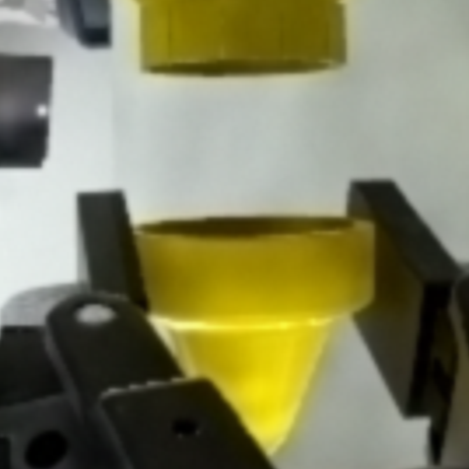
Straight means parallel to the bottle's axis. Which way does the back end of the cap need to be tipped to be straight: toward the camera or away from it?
The back end needs to be tipped toward the camera.

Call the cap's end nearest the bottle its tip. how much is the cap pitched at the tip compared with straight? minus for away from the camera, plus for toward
+2°
